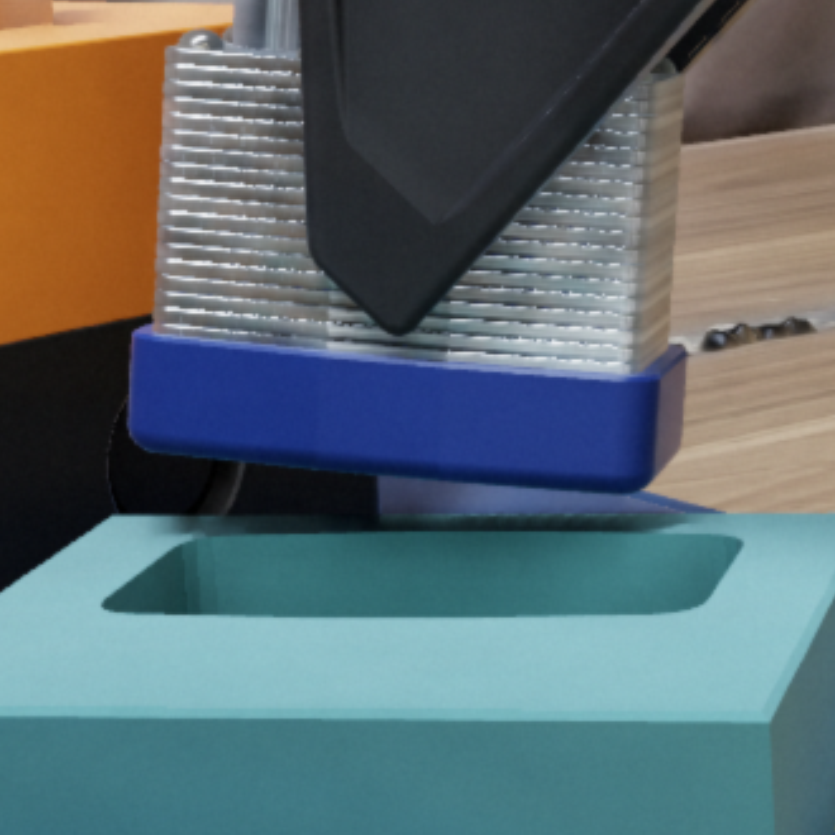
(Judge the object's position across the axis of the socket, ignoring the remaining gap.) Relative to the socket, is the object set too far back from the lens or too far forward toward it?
Too far back from the lens, 25.1 mm.
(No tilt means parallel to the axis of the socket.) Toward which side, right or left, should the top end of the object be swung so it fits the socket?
left
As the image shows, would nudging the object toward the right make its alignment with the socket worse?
No
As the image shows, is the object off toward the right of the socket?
No
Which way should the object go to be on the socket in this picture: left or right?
right
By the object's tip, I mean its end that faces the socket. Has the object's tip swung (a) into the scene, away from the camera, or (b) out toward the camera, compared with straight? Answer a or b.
b
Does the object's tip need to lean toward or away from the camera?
It needs to lean away from the camera.
